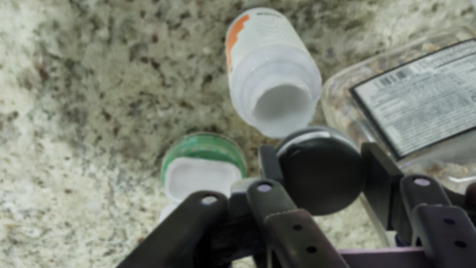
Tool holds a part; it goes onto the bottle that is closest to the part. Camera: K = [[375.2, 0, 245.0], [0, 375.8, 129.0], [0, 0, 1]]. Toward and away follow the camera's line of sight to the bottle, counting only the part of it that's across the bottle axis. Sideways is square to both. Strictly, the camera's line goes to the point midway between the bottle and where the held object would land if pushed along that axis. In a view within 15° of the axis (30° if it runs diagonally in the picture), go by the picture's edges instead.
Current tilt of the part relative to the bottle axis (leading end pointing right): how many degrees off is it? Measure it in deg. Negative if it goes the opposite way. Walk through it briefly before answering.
Leading end at (314, 163)
10 mm back along its center line: (318, 176)
If it were straight, that would be at (320, 177)
The difference has a component of 1.4 px left
At about 2.32 px/mm, that's 1.4 / 2.32 = 0.6 mm
Its back end leans asin(0.6 / 10) = 3° that way, so its leading end points right
Answer: 3
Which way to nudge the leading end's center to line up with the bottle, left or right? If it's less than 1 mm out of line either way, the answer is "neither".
Left
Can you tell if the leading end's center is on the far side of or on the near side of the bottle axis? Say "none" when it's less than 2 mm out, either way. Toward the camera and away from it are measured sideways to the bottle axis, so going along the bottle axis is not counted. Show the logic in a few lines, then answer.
Leading end at (314, 163), bottle at (283, 112)
Gap along the axis ≈ 24.1 mm
Pushed straight on, it lands at (303, 134)
Its miss has a component of 28.1 px to the far side
Scale that way ≈ 1.67 px/mm
Offset = 28.1 / 1.67 = 16.8 mm
Answer: Far side
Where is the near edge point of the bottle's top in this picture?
(273, 84)
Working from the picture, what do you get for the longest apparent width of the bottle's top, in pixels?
65 px
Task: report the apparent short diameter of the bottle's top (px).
55 px
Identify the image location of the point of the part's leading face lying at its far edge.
(325, 195)
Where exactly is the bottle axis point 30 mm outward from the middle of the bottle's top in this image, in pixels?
(295, 147)
